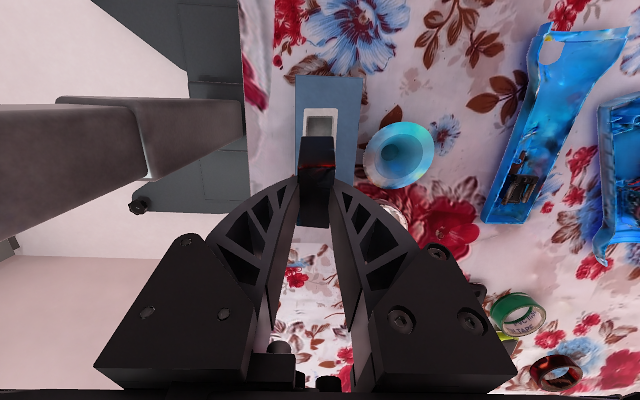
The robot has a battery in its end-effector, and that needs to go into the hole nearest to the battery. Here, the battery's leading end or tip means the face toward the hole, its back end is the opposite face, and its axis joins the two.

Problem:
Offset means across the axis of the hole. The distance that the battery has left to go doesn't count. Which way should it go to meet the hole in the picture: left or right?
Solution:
Right
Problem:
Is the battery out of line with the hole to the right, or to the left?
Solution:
left
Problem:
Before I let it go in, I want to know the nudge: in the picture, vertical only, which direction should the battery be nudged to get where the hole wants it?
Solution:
Up
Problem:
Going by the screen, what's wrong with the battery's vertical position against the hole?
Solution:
It's low
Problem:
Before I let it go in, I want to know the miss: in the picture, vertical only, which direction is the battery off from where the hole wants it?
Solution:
Down
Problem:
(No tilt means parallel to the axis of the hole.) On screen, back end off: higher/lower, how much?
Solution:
Lower, 22°
